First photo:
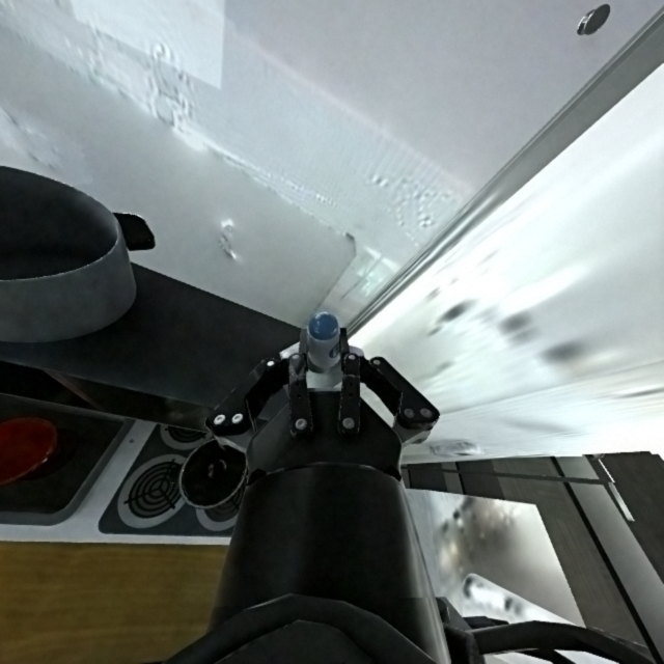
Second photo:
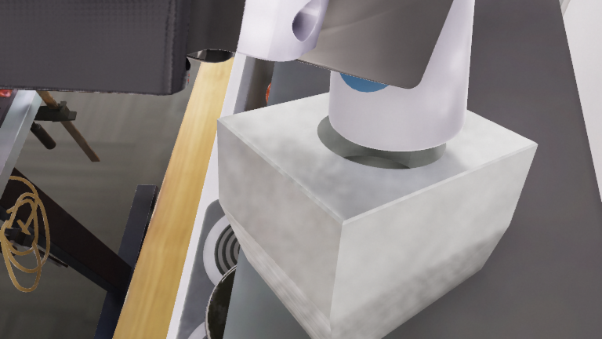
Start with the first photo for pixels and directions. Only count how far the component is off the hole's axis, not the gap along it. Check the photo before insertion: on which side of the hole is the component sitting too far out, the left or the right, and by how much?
The right, 5 mm
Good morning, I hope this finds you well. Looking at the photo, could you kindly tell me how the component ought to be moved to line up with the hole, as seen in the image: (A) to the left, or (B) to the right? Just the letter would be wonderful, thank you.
A
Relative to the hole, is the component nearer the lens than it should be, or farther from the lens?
Farther
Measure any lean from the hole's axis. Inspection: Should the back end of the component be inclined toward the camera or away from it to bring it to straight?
The back end should be inclined 5.8° away from the camera.
